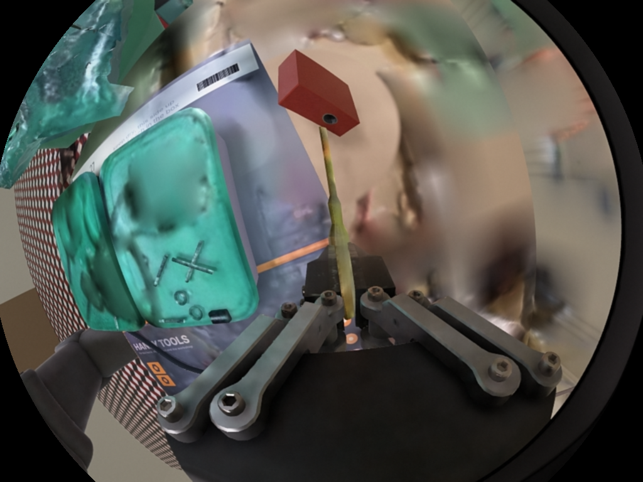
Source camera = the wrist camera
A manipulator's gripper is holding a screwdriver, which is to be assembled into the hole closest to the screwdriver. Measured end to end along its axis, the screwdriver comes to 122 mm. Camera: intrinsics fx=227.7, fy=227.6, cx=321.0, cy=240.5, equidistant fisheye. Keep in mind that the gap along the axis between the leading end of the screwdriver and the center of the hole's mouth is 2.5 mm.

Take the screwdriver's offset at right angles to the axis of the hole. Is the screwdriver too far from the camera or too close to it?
Too far from the camera, by 4 mm.
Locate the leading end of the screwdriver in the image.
(322, 127)
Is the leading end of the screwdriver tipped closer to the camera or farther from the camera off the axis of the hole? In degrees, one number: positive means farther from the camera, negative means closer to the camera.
-15
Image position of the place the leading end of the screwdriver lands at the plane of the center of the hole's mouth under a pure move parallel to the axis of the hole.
(322, 125)
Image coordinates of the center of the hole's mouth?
(329, 119)
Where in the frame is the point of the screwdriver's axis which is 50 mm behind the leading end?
(333, 201)
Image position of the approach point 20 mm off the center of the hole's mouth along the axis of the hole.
(334, 142)
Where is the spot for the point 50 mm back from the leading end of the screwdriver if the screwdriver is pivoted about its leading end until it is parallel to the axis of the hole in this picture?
(333, 194)
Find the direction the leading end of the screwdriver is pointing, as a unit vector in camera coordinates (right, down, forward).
[-0.13, -0.99, -0.01]
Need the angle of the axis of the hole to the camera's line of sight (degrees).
45°
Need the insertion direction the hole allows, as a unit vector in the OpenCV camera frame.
[-0.11, -0.96, 0.26]
